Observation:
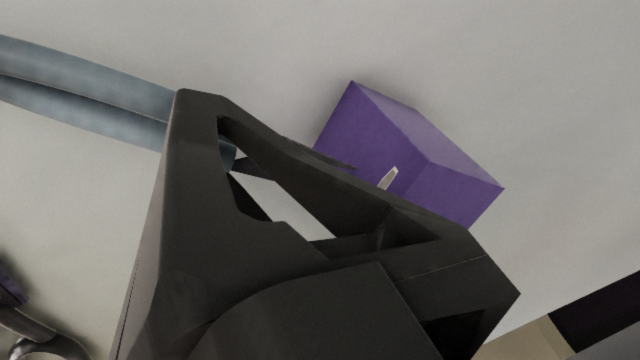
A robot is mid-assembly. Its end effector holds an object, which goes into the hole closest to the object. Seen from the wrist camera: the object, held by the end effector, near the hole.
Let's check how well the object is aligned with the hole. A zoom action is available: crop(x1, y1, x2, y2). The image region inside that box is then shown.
crop(330, 130, 450, 250)
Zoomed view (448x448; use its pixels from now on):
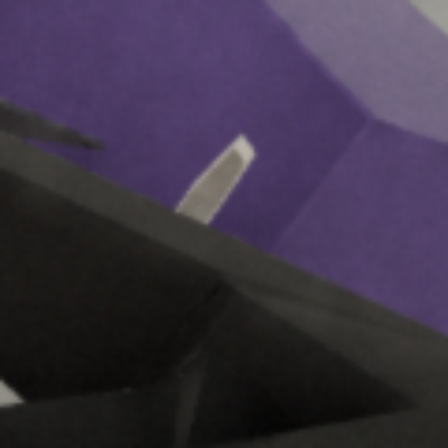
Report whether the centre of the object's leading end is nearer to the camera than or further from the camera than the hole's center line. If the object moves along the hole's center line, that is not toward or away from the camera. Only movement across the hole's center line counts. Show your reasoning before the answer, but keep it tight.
Leading end at (69, 198), hole at (185, 226)
Gap along the axis ≈ 5.9 mm
Pushed straight in, it lands at (115, 210)
Its miss has a component of 71.2 px further from the camera
Scale that way ≈ 6.78 px/mm
Offset = 71.2 / 6.78 = 10.5 mm
Final answer: further
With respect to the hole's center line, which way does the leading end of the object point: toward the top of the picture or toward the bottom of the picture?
down
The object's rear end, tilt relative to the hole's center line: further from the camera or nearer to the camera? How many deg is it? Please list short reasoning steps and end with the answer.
If it were straight, the object would be seen about 53° from end-on
It's seen about 59° from end-on
Its rear end leans 59 - 53 = 6° further from the camera, so its leading end points nearer to the camera
Final answer: 6° further
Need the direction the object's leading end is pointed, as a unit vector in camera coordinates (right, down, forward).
[0.85, 0.28, 0.44]
